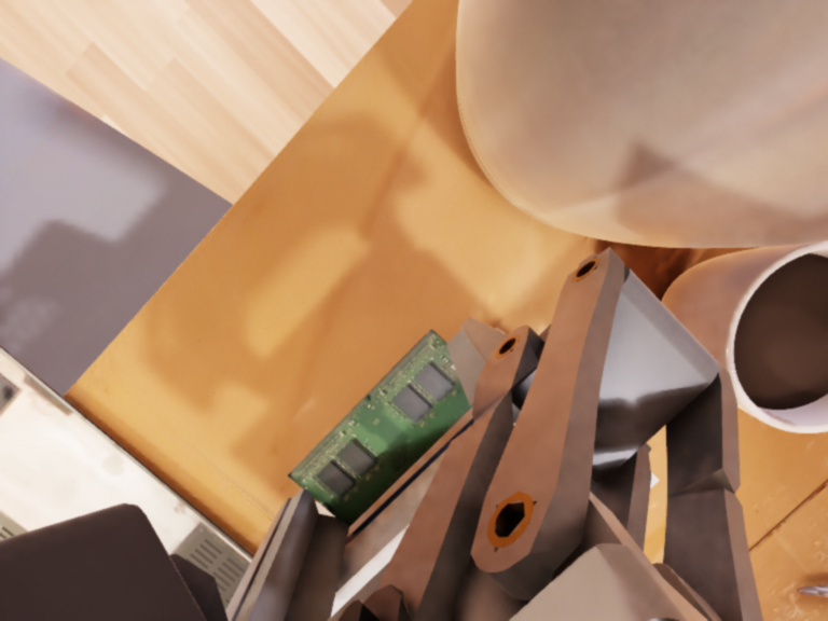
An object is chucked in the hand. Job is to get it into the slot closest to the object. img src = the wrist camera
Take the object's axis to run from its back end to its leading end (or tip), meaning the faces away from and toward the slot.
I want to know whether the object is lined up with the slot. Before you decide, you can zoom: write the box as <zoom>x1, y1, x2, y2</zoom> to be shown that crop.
<zoom>330, 330, 580, 580</zoom>
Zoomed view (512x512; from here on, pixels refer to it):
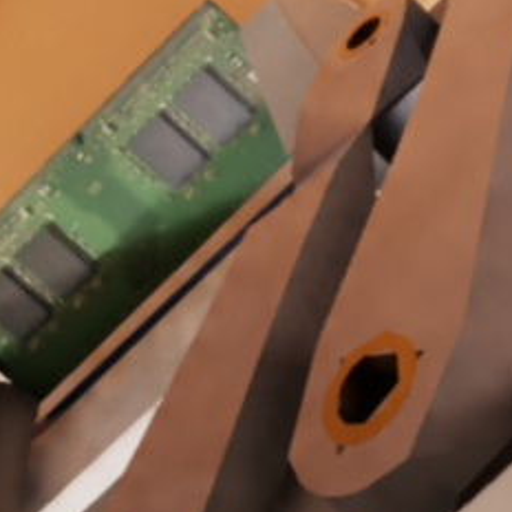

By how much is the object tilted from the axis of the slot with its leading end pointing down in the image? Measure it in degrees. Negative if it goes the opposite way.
-1

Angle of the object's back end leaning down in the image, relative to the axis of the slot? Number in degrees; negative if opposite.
1

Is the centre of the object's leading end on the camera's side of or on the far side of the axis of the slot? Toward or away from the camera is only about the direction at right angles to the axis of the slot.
far side

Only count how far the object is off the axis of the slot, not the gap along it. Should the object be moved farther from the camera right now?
No

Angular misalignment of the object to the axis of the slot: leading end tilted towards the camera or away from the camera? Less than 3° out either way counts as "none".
none
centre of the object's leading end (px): (182, 263)
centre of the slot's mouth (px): (199, 277)
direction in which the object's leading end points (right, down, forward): [0.72, 0.69, 0.12]
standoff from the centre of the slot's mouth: 3 mm
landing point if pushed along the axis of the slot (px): (194, 274)
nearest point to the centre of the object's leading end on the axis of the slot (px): (187, 266)
